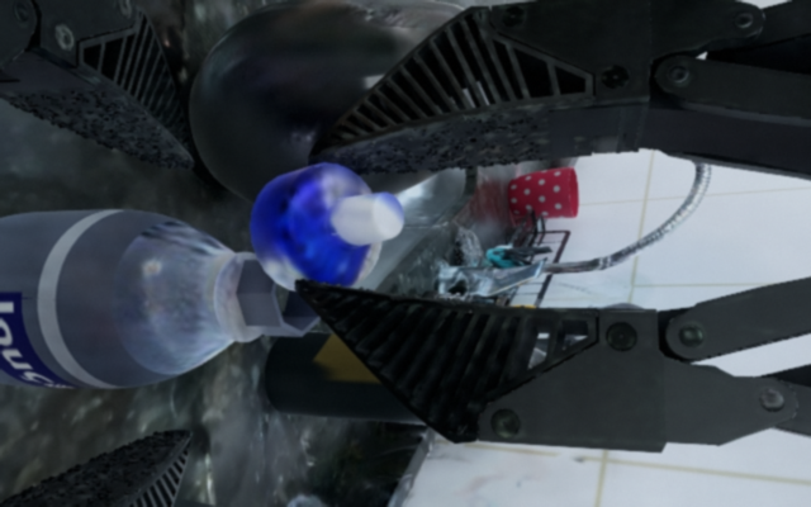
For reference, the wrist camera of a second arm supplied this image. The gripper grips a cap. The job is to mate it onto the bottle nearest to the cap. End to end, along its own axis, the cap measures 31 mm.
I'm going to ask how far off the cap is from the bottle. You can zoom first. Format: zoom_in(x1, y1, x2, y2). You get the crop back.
zoom_in(140, 50, 450, 360)
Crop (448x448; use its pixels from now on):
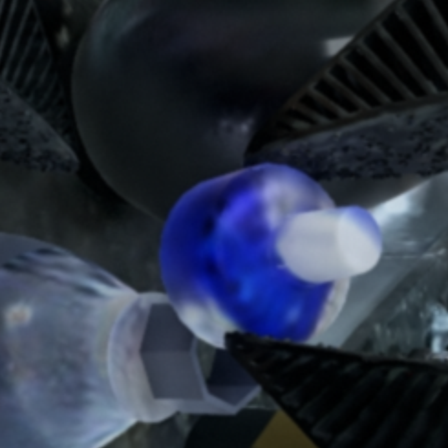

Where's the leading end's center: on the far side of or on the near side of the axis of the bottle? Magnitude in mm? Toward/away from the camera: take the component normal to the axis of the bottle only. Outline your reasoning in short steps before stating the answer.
Leading end at (232, 264), bottle at (232, 348)
Gap along the axis ≈ 8.0 mm
Pushed straight on, it lands at (195, 267)
Its miss has a component of 33.9 px to the near side
Scale that way ≈ 3.42 px/mm
Offset = 33.9 / 3.42 = 9.9 mm
Final answer: 9.9 mm to the near side

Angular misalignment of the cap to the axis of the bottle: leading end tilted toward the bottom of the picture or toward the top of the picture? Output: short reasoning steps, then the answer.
Leading end at (232, 264)
30 mm back along its center line: (356, 239)
If it were straight, that would be at (387, 254)
The difference has a component of 12.9 px toward the top of the picture
At about 6.5 px/mm, that's 12.9 / 6.5 = 2.0 mm
Its back end leans asin(2.0 / 30) = 4° that way, so its leading end points toward the bottom of the picture
Final answer: Down

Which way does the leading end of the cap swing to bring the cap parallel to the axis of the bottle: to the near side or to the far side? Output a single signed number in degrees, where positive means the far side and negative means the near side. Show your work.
If it were straight, the cap would be seen about 54° from end-on
It's seen about 39° from end-on
Its back end leans 54 - 39 = 15° to the near side, so its leading end points to the far side
Final answer: -15
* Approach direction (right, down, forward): [-0.89, 0.04, 0.45]
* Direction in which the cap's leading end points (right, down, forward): [-0.74, 0.10, 0.66]
